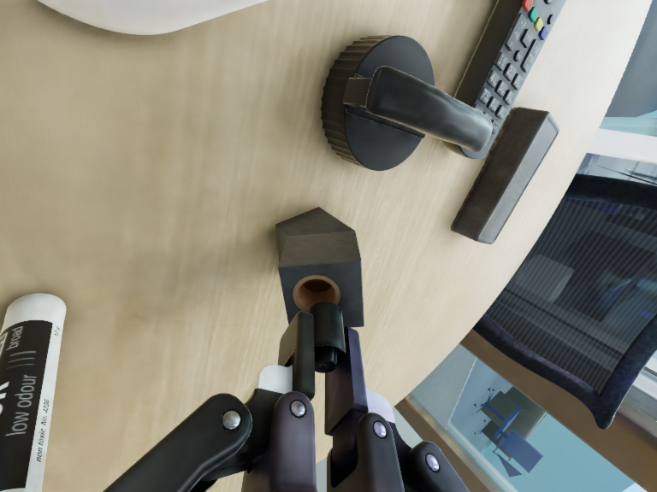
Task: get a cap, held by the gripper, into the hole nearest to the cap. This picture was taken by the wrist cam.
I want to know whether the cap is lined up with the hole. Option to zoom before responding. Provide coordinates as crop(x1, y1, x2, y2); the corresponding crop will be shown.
crop(280, 210, 430, 360)
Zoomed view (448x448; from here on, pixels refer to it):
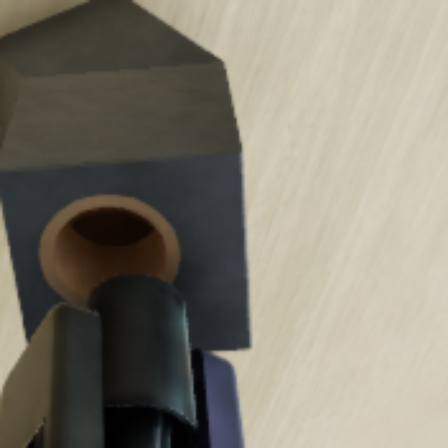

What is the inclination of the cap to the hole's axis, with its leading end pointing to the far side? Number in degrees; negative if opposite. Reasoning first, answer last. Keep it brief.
If it were straight, the cap would be seen about 38° from end-on
It's seen about 51° from end-on
Its back end leans 51 - 38 = 13° to the far side, so its leading end points to the near side
=> -13

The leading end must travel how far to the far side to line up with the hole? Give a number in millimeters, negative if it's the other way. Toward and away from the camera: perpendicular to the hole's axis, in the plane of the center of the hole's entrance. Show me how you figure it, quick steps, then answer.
Leading end at (135, 306), hole at (109, 256)
Gap along the axis ≈ 5.5 mm
Pushed straight in, it lands at (135, 284)
Its miss has a component of 27.2 px to the far side
Scale that way ≈ 5.19 px/mm
Offset = 27.2 / 5.19 = 5.2 mm
=> -5.2

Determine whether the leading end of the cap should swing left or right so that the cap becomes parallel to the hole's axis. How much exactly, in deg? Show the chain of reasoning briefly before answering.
Leading end at (135, 306)
20 mm back along its center line: (131, 421)
If it were straight, that would be at (133, 399)
The difference has a component of 0.5 px left
At about 7.33 px/mm, that's 0.5 / 7.33 = 0.1 mm
Its back end leans asin(0.1 / 20) = 0° that way
=> 0°

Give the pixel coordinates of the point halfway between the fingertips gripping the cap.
(115, 372)

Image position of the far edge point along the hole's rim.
(107, 303)

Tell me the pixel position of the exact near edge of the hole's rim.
(111, 206)

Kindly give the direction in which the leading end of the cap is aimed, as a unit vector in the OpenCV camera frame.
[0.02, -0.61, 0.79]
